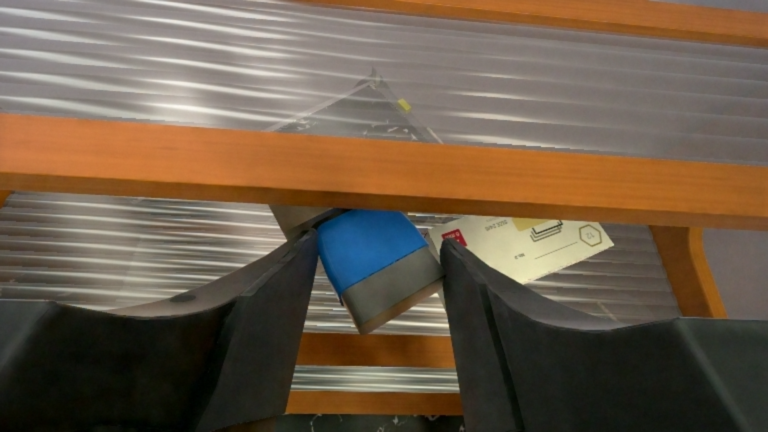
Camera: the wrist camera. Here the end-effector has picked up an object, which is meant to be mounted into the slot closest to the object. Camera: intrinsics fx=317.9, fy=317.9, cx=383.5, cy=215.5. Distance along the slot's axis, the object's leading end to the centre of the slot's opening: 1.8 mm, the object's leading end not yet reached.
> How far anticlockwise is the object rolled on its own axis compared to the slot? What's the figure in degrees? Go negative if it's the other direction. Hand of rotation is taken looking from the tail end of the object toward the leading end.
0
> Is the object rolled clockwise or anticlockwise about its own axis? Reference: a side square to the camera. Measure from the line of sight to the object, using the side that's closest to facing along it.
Clockwise
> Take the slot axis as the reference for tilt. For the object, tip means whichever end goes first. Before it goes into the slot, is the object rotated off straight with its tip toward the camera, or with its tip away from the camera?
It's rotated with its tip away from the camera.
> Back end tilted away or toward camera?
toward
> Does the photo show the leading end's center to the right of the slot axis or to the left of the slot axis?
Left
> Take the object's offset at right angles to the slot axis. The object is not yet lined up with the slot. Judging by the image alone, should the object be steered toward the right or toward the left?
Toward the right
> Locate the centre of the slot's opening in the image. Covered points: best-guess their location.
x=354, y=212
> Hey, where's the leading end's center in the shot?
x=350, y=219
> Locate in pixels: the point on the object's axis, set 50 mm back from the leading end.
x=403, y=303
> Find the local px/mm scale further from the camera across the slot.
0.7
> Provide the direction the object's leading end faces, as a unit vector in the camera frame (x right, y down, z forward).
[-0.51, -0.72, 0.48]
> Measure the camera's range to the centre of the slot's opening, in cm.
16.2 cm
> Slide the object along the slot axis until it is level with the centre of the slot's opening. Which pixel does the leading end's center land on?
x=348, y=216
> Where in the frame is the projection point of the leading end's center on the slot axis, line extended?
x=356, y=215
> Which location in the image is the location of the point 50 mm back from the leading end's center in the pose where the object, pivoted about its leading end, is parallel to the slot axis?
x=404, y=306
